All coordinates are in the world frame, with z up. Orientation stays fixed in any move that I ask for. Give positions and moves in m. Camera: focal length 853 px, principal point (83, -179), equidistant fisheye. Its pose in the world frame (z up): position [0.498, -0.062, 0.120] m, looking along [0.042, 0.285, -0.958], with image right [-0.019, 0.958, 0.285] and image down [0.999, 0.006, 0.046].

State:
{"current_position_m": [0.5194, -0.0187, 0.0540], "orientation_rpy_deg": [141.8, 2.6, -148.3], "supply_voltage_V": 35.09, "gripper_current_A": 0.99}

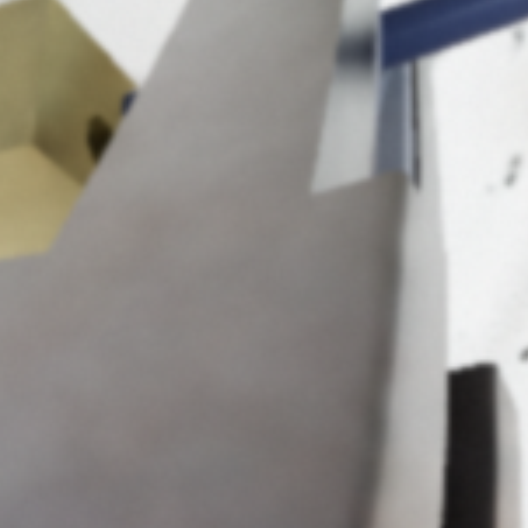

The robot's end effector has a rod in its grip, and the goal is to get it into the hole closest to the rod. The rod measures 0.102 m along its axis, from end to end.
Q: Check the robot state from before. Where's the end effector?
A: [0.5194, -0.0187, 0.0540]
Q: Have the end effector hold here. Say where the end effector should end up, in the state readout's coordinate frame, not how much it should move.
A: [0.5194, -0.0187, 0.0540]
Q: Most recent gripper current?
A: 0.99 A
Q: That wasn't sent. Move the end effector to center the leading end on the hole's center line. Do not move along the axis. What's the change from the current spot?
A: [0.0024, 0.0018, -0.0006]
